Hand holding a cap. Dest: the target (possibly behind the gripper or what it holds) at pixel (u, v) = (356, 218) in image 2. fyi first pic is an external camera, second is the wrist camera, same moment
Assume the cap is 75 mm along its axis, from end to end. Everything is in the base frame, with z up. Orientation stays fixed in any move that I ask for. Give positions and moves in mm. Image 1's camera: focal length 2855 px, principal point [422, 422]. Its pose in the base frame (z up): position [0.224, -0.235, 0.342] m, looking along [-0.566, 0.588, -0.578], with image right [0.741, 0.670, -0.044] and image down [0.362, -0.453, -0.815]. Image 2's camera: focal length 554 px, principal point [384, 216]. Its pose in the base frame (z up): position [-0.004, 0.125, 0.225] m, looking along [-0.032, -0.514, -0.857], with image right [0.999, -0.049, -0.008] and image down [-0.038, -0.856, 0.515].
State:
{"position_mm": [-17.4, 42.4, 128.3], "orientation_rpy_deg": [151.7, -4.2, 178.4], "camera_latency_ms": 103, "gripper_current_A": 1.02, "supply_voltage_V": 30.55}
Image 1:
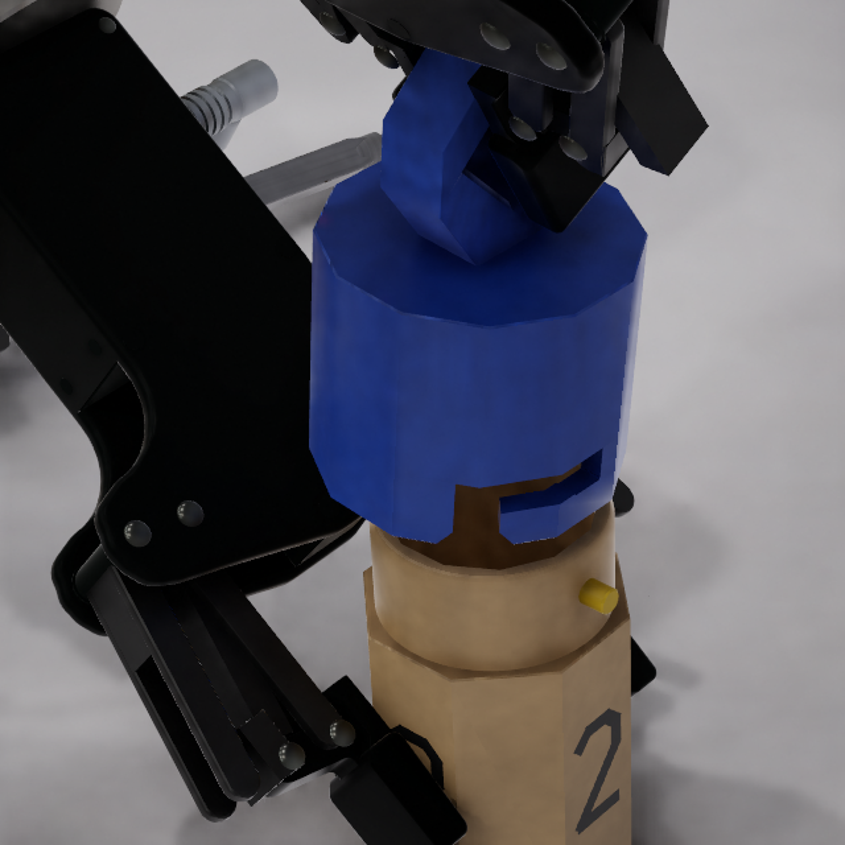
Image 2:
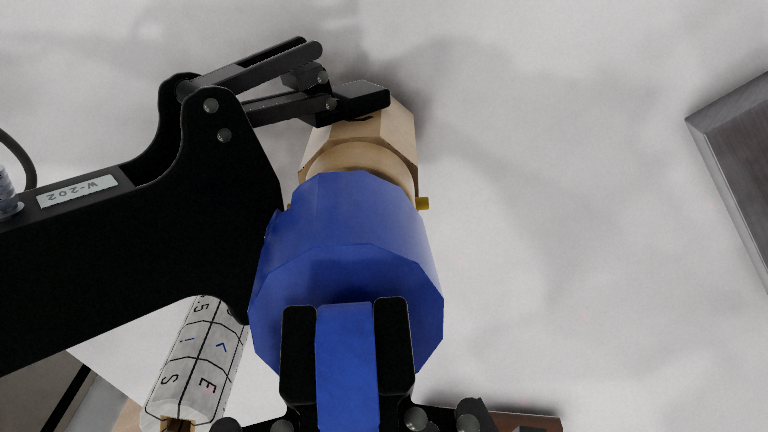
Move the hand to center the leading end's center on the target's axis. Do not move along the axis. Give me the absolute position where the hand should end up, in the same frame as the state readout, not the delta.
[-14.5, 44.2, 128.3]
